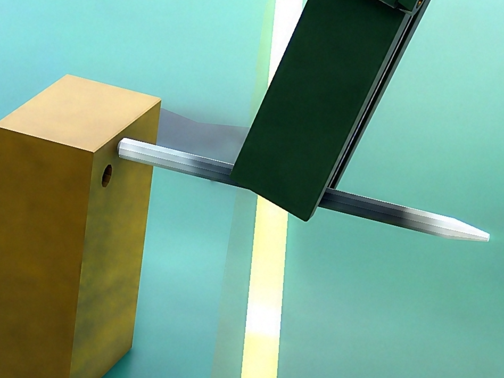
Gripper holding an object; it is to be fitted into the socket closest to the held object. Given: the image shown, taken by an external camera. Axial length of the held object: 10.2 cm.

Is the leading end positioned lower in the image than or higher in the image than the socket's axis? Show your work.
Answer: Leading end at (119, 146), socket at (106, 176)
Gap along the axis ≈ 0.8 mm
Pushed straight in, it lands at (116, 146)
Its miss has a component of 31.3 px up in the image
Scale that way ≈ 3.78 px/mm
Offset = 31.3 / 3.78 = 8.3 mm
Final answer: higher

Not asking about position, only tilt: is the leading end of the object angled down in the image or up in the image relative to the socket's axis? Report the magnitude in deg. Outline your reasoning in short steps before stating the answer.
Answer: Leading end at (119, 146)
50 mm back along its center line: (295, 190)
If it were straight, that would be at (295, 193)
The difference has a component of 3.0 px up in the image
At about 3.86 px/mm, that's 3.0 / 3.86 = 0.8 mm
Its back end leans asin(0.8 / 50) = 1° that way, so its leading end points down in the image
Final answer: down, 1 degree

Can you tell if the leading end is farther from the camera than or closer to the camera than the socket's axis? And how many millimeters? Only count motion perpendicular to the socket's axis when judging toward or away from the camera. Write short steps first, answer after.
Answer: Leading end at (119, 146), socket at (106, 176)
Gap along the axis ≈ 0.8 mm
Pushed straight in, it lands at (116, 146)
Its miss has a component of 1.8 px farther from the camera
Scale that way ≈ 1.26 px/mm
Offset = 1.8 / 1.26 = 1.4 mm
Final answer: farther, 1.4 mm

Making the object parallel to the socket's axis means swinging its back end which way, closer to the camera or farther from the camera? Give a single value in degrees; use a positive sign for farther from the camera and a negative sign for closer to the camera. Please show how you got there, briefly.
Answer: If it were straight, the object would be seen about 71° from end-on
It's seen about 70° from end-on
Its back end leans 71 - 70 = 1° closer to the camera, so its leading end points farther from the camera
Final answer: 1
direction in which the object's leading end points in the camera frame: [-0.93, -0.23, 0.29]
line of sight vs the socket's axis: 71 degrees
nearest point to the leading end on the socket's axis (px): (109, 176)
